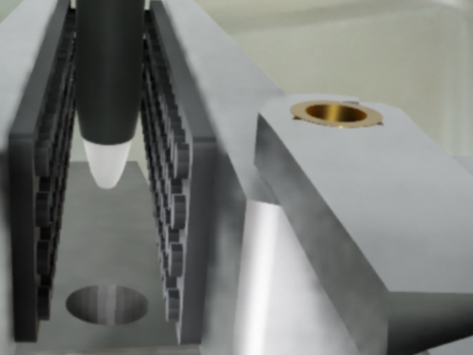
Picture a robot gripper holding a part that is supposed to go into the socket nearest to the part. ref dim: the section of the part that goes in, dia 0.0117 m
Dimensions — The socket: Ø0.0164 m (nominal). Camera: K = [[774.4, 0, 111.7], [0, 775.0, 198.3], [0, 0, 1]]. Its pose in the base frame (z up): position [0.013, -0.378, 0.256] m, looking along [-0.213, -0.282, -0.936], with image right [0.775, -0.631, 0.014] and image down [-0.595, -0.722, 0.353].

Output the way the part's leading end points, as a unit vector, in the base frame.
[-0.64, -0.75, -0.15]
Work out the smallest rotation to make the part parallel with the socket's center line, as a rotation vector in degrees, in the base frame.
[-7, 6, -1]
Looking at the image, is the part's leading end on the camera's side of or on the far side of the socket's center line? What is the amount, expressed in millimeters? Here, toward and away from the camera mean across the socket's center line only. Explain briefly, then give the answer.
Leading end at (106, 184), socket at (107, 304)
Gap along the axis ≈ 25.2 mm
Pushed straight in, it lands at (102, 308)
Its miss has a component of 4.5 px towards the camera
Scale that way ≈ 2.49 px/mm
Offset = 4.5 / 2.49 = 1.8 mm
Answer: 1.8 mm to the camera's side
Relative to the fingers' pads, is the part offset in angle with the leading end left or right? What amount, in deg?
0°
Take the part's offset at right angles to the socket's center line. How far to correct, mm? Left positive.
-1.0 mm
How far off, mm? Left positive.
1.0 mm
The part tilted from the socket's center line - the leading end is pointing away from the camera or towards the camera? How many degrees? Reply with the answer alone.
9° away
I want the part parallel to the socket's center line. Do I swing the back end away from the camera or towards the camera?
Away
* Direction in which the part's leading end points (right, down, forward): [-0.02, 0.87, 0.49]
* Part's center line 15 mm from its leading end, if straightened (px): (109, 103)
